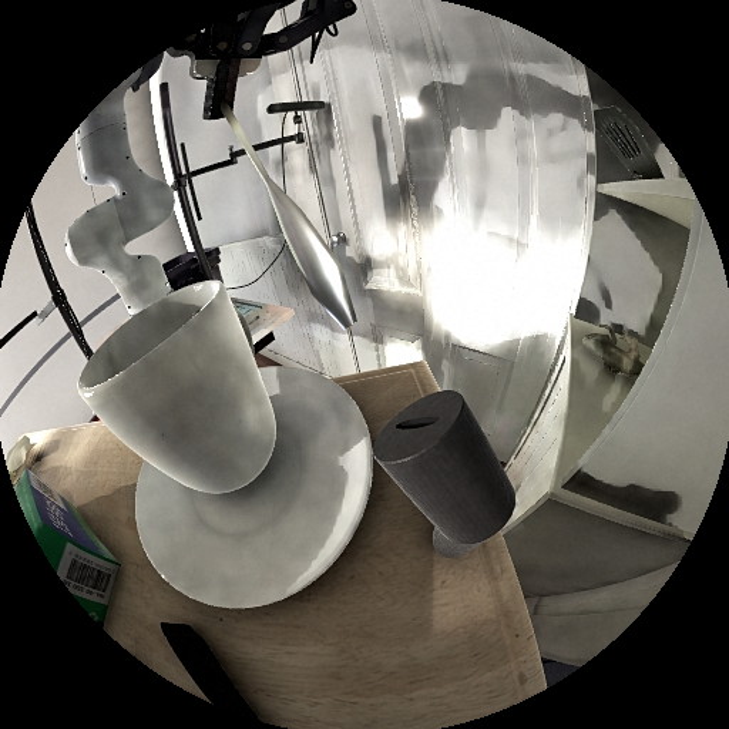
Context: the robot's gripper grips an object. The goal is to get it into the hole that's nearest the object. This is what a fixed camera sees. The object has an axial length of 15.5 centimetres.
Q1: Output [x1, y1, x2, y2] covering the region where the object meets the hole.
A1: [180, 130, 510, 460]
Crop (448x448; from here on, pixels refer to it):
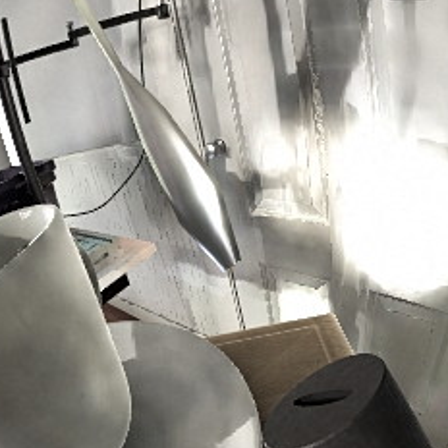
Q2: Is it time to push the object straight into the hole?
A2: No. Tilt the object's back end 7° left and 4° towards the camera, pivoting on its leading end. Move the object 1 mm left and 1 mm towards the camera. Then push it straight in.
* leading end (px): (232, 266)
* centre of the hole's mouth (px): (320, 398)
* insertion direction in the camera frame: [0.59, 0.80, 0.13]
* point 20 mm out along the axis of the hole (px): (271, 329)
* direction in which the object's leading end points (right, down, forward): [0.49, 0.87, 0.06]
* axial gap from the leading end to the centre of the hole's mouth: 36 mm
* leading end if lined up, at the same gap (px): (227, 269)
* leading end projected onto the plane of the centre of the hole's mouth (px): (324, 393)
